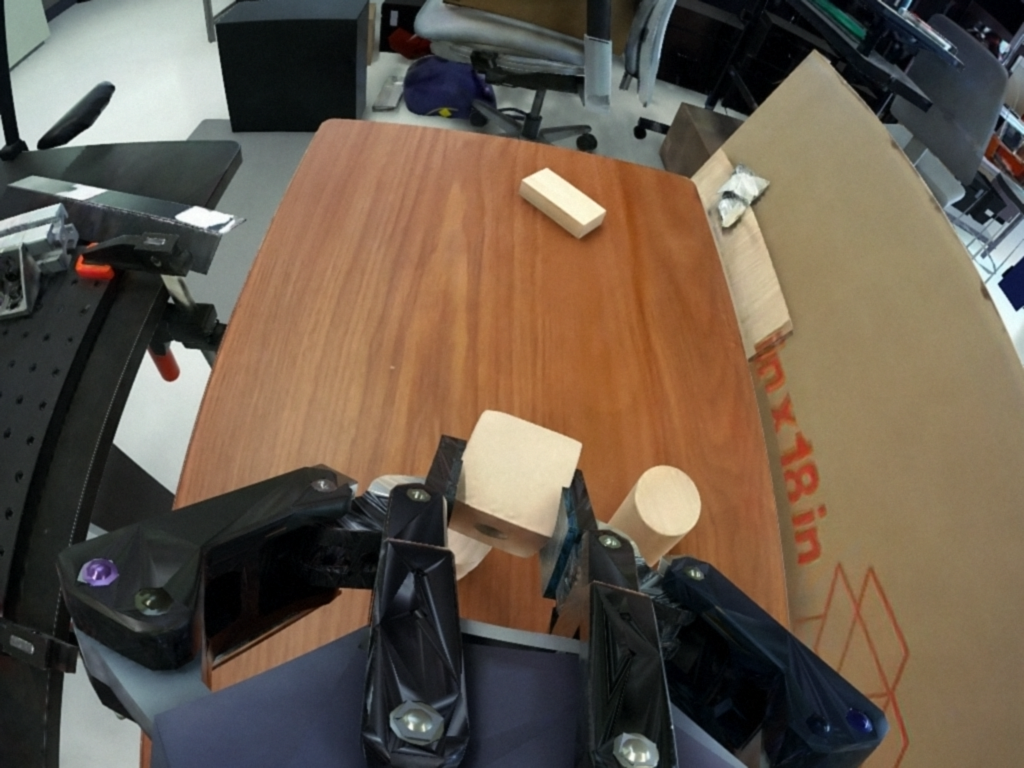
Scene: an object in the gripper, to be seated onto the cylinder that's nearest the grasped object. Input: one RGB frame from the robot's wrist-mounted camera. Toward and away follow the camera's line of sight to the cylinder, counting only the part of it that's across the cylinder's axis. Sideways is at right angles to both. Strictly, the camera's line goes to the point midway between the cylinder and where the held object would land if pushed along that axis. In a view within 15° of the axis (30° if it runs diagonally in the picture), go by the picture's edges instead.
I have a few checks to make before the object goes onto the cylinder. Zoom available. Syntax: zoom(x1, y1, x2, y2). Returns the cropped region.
zoom(320, 380, 560, 620)
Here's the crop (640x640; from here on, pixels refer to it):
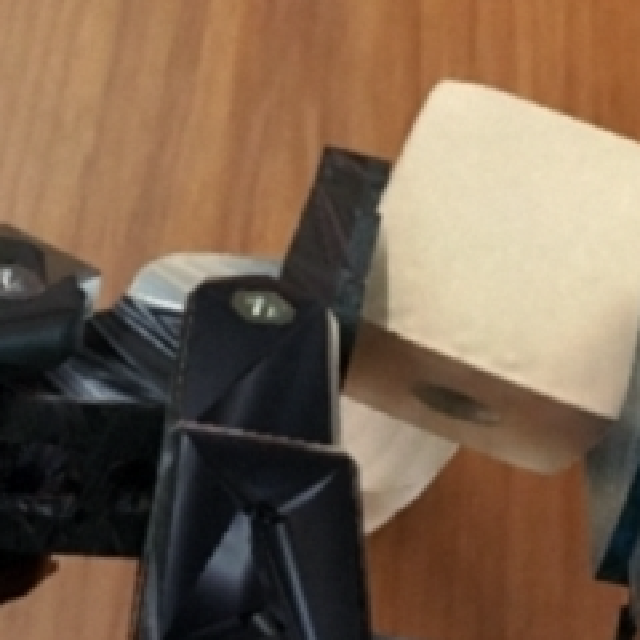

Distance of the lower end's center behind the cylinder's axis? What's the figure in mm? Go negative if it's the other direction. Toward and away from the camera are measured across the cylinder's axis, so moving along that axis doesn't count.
4

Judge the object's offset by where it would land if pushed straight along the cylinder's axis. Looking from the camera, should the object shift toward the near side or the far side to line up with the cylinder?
Near side

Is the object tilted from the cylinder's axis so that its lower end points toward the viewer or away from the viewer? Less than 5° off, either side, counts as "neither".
neither

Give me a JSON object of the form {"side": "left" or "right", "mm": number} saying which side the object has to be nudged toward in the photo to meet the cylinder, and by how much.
{"side": "left", "mm": 8}

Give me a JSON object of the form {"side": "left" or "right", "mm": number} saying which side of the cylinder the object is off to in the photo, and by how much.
{"side": "right", "mm": 8}
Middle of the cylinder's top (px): (371, 390)
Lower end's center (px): (476, 323)
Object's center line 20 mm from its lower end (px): (509, 268)
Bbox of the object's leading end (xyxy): [313, 171, 628, 481]
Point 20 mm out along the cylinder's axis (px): (385, 353)

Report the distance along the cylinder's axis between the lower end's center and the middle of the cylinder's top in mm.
Unclear from nearly end-on: about 28 to 48 mm. A side view would help.
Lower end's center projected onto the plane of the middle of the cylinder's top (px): (436, 391)
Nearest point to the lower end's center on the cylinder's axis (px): (397, 321)
